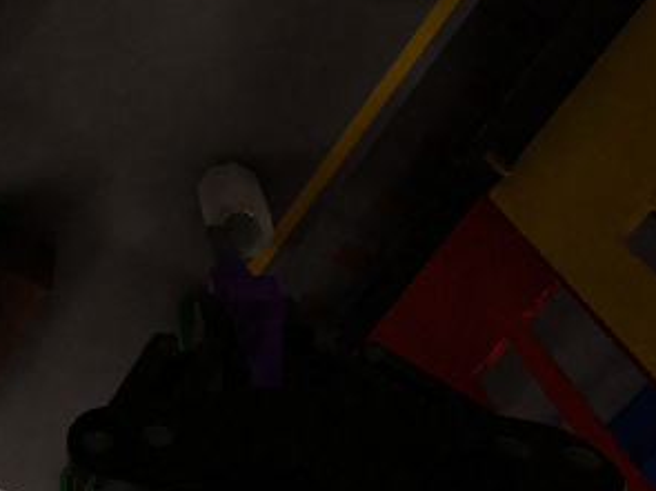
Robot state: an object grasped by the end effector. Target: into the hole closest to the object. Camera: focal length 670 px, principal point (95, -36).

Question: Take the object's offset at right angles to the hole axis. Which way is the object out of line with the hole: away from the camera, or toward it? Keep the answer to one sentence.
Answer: It is out of line toward the camera.
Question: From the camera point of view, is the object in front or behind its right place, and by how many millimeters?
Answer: In front, 8 mm
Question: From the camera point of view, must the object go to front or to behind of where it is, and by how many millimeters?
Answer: To behind, 8 mm
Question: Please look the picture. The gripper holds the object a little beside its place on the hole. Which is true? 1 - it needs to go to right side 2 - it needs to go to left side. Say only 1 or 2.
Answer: 1
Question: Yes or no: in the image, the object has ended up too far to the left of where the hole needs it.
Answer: Yes
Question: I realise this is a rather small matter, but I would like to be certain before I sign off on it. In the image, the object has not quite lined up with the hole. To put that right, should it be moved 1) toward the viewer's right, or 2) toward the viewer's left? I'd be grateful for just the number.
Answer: 1
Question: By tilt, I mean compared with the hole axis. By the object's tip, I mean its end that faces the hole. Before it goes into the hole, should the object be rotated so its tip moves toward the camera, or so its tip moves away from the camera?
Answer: It should be rotated so its tip moves toward the camera.
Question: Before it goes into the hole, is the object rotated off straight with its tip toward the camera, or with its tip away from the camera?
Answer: It's rotated with its tip away from the camera.
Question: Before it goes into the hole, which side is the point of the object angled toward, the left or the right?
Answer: It's angled toward the left.
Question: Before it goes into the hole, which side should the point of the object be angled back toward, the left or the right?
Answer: It should be angled back toward the right.
